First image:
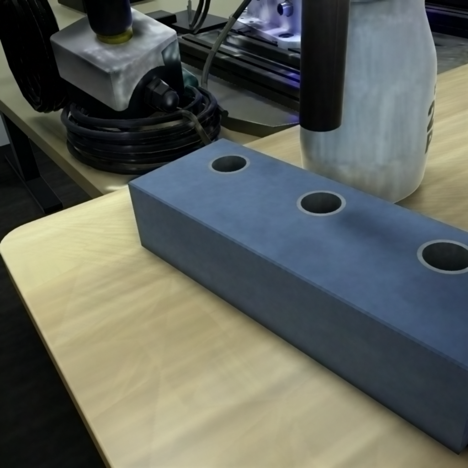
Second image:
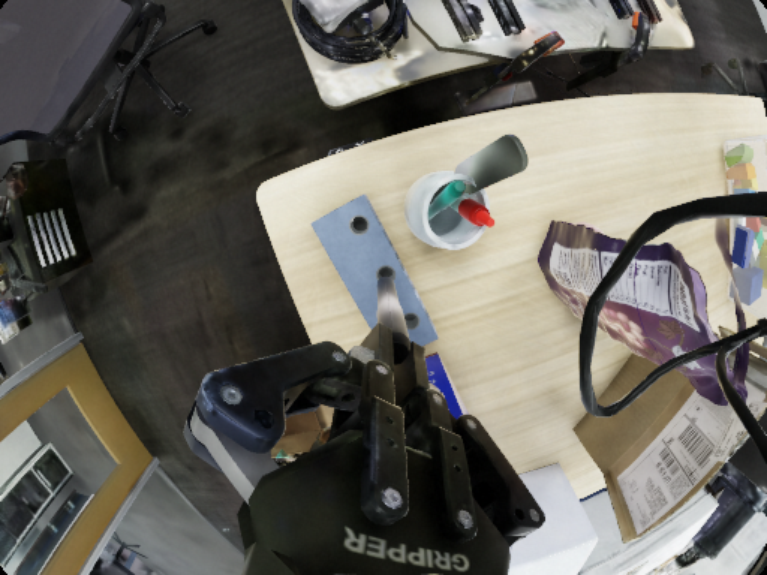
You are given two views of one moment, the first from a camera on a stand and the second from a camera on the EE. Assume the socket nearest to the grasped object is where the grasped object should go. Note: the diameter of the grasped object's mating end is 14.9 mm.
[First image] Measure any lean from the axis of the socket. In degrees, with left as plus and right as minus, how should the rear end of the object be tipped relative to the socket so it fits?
+3°
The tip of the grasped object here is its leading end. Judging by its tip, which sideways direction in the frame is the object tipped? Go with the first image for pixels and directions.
Left
